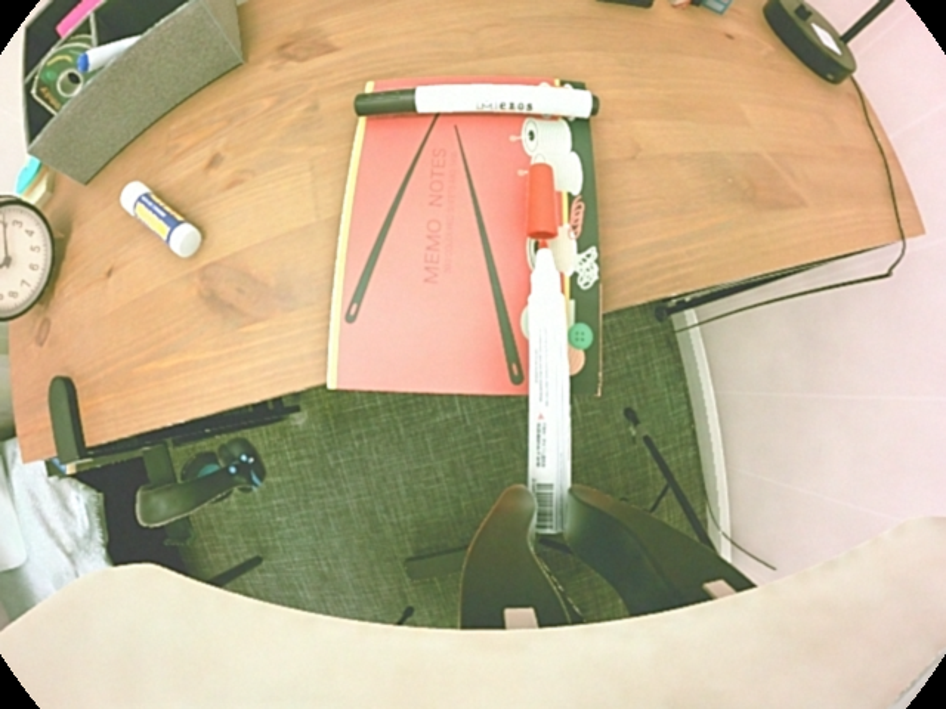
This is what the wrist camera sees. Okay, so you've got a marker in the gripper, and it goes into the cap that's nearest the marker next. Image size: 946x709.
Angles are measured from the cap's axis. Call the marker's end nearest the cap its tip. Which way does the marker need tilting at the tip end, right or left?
Right
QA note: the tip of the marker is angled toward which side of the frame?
Left
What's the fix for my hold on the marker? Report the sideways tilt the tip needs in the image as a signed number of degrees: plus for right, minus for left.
3°
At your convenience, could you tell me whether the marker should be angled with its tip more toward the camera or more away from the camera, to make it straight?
Toward
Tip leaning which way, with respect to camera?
Away from the camera.
